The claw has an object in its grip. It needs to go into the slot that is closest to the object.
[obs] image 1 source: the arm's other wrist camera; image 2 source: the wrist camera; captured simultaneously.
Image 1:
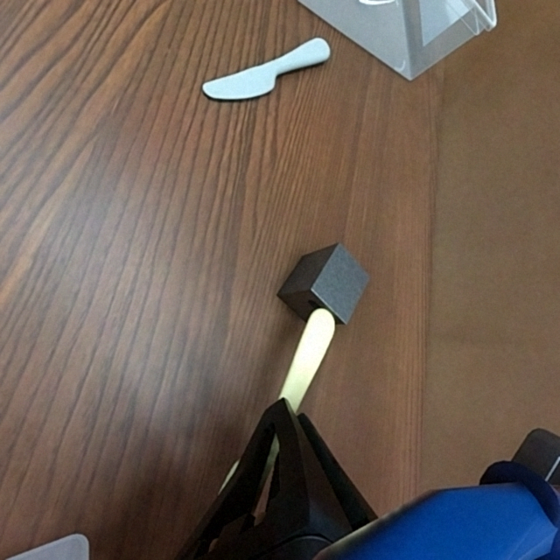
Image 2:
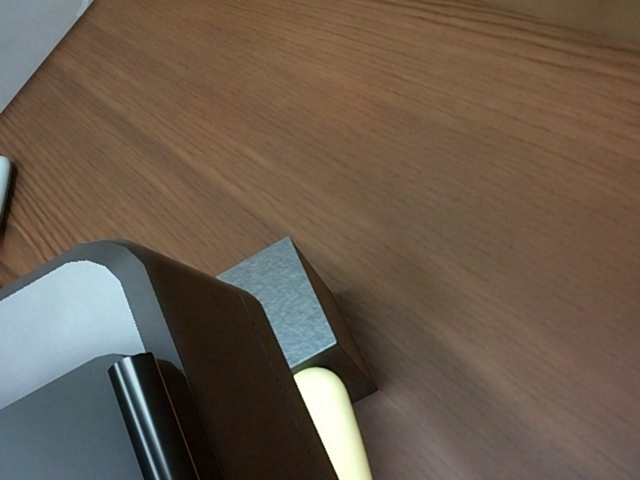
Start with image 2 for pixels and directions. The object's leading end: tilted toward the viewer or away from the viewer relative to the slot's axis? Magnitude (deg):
Away, 8.9°

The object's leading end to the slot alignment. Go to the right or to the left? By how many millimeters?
Left, 2 mm

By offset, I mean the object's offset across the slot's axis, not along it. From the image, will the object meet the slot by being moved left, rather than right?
Yes

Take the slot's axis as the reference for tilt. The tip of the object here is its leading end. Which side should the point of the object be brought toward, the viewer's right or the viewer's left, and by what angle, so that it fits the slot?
The viewer's left, 2.8°

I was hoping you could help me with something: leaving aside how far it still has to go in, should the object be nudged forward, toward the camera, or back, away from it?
back

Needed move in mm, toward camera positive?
-6 mm

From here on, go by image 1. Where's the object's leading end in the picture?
(327, 312)

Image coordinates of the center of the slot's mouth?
(319, 309)

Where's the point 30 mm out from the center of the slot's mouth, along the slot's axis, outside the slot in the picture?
(300, 344)

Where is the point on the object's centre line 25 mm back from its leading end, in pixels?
(315, 340)

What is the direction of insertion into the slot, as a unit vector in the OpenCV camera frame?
[0.51, -0.74, 0.43]

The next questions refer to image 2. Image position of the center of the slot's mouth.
(300, 383)

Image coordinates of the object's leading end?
(302, 373)

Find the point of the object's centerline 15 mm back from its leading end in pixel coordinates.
(315, 412)

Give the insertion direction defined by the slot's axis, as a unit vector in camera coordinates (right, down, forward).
[-0.35, -0.71, 0.61]

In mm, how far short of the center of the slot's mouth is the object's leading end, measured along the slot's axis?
0 mm

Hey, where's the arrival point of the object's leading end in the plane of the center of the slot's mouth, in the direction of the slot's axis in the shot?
(302, 372)

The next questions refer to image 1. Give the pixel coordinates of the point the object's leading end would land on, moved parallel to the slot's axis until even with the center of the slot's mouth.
(327, 312)

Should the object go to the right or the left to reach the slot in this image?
The left

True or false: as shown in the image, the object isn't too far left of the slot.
True

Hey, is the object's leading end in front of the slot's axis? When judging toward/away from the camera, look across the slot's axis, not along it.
Yes

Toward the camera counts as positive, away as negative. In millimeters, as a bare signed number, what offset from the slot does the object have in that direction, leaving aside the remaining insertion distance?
3
